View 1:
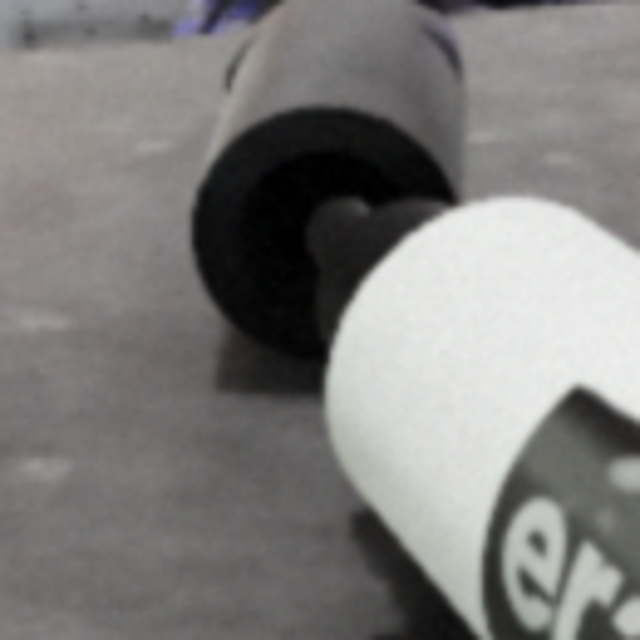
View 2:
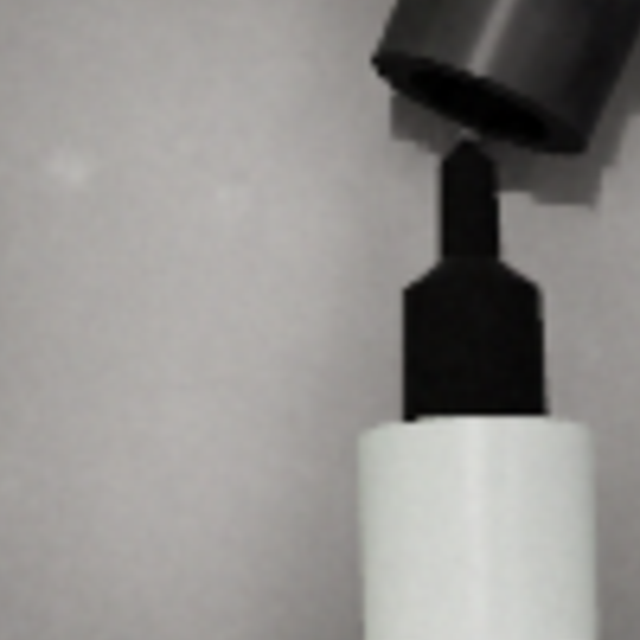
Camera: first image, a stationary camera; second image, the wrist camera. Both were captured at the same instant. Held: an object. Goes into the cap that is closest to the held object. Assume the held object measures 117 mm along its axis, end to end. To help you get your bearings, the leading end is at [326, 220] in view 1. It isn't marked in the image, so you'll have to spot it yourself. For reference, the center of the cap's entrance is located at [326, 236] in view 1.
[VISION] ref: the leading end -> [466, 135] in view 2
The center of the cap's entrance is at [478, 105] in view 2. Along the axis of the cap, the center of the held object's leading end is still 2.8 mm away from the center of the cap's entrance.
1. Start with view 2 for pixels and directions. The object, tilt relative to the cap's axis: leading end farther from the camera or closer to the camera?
farther
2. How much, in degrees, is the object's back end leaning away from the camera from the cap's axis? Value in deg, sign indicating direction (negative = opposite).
-3
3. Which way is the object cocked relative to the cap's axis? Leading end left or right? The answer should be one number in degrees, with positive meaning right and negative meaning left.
-24
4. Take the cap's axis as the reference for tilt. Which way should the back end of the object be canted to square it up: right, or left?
It should be canted left.
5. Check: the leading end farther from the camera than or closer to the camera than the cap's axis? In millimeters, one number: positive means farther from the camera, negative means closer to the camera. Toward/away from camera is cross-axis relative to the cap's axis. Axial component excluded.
-2.0
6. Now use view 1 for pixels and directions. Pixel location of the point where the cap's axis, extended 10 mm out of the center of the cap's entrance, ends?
[314, 303]
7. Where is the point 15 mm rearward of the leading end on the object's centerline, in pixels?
[436, 318]
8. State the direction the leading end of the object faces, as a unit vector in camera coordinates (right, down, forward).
[-0.37, -0.19, 0.91]
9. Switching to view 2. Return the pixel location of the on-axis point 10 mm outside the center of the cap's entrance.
[423, 233]
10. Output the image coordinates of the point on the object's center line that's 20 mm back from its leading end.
[475, 420]
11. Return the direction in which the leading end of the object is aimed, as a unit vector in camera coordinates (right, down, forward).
[-0.02, -1.00, -0.03]
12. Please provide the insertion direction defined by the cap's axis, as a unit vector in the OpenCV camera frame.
[0.39, -0.92, -0.05]
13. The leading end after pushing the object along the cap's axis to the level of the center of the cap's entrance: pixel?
[481, 99]
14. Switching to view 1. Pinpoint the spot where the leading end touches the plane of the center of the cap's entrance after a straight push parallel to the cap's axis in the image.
[329, 204]
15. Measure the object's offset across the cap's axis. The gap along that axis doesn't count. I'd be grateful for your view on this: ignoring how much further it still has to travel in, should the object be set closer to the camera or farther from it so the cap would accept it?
farther
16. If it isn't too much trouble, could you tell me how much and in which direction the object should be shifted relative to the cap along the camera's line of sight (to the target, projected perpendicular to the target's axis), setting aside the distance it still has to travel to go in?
2.0 mm away from the camera
